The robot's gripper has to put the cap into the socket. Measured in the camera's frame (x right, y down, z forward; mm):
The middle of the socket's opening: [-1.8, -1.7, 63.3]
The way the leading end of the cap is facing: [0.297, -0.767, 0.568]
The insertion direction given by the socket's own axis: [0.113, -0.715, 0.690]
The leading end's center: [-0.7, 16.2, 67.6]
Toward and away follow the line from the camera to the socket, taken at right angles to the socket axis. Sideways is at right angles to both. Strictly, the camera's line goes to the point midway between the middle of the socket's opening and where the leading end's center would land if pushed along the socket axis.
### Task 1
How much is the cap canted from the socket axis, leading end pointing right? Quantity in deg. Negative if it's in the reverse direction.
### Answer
10
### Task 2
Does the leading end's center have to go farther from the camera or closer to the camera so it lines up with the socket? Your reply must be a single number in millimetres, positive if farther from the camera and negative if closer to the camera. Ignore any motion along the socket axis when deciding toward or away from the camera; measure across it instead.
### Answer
-15.2
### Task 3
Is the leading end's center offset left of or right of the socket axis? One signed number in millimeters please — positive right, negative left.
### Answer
4.0
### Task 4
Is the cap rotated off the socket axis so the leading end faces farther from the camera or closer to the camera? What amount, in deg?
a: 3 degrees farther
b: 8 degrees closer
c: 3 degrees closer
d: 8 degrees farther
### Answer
b
